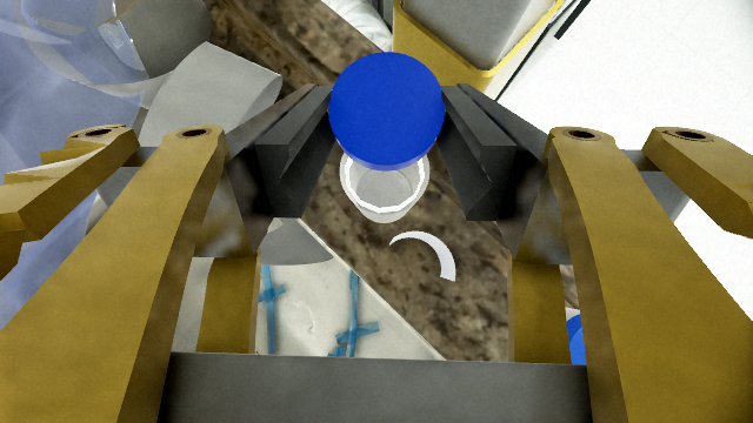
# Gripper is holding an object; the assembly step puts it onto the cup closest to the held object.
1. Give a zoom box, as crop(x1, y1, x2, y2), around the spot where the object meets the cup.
crop(240, 70, 480, 310)
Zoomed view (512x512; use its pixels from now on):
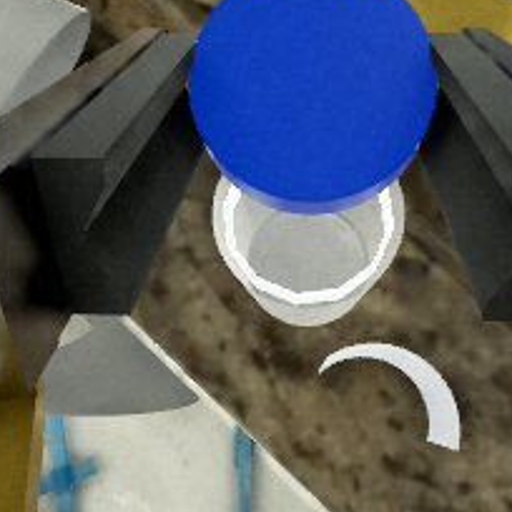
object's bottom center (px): (312,101)
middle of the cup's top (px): (308,215)
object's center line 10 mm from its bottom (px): (312,78)
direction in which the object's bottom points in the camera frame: [0.03, 0.08, 1.00]
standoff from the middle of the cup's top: 23.2 mm
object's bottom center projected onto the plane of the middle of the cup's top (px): (310,148)
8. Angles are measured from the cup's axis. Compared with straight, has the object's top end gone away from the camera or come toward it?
Toward
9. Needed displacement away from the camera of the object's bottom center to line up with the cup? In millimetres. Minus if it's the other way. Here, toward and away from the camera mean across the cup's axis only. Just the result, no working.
-16.2
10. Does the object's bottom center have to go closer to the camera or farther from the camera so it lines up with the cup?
closer
